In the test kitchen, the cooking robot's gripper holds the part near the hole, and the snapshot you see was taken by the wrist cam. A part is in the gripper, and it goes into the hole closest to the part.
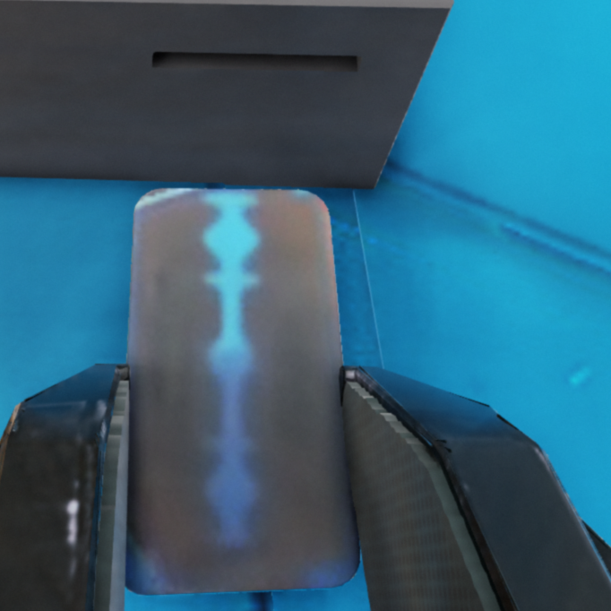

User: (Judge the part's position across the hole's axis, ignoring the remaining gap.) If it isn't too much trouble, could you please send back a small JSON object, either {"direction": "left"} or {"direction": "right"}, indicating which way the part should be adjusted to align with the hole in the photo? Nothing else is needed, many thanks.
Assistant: {"direction": "right"}

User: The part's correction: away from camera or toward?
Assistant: Away from the camera.

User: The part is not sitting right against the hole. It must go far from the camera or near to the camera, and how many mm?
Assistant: Far from the camera, by 3.9 mm.

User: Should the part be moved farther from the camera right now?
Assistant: Yes

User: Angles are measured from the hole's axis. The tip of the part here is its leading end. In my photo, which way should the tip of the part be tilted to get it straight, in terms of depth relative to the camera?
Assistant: Away from the camera

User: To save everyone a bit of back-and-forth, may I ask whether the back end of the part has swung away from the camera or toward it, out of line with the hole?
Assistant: Away

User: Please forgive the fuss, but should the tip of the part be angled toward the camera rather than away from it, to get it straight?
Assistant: No
